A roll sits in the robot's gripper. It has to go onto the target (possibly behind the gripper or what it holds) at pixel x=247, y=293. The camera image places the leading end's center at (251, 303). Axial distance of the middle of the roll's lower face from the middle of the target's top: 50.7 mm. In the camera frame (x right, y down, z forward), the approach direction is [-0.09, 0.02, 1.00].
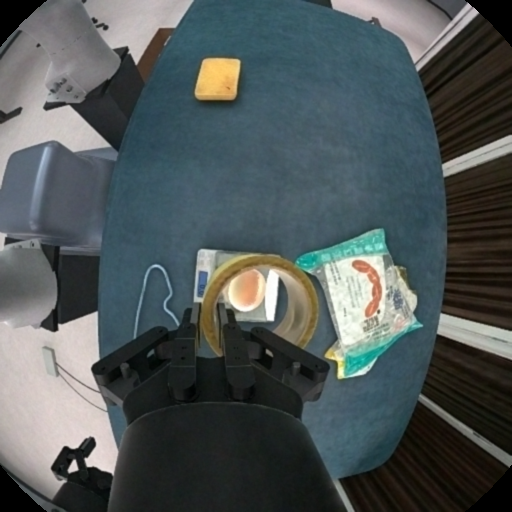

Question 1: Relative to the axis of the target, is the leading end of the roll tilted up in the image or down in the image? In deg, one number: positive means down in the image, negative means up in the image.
-2
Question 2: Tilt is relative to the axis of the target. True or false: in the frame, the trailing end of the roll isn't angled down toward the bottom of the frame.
False
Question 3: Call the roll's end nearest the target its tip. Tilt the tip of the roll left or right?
Right
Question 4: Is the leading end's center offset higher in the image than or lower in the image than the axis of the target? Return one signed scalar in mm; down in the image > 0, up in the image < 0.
3
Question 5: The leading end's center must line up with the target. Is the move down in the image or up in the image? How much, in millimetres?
3 mm up
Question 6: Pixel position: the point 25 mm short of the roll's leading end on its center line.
(256, 308)
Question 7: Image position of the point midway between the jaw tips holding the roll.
(208, 316)
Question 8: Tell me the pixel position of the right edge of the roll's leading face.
(297, 300)
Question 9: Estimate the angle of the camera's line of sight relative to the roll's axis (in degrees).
17
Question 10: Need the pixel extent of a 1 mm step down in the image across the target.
0.8
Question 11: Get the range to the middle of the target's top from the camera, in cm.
29.0 cm
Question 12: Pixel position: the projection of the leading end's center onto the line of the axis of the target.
(250, 300)
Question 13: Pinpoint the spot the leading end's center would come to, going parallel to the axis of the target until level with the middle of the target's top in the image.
(248, 295)
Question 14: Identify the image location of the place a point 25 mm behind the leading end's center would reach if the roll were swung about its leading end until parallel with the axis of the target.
(253, 308)
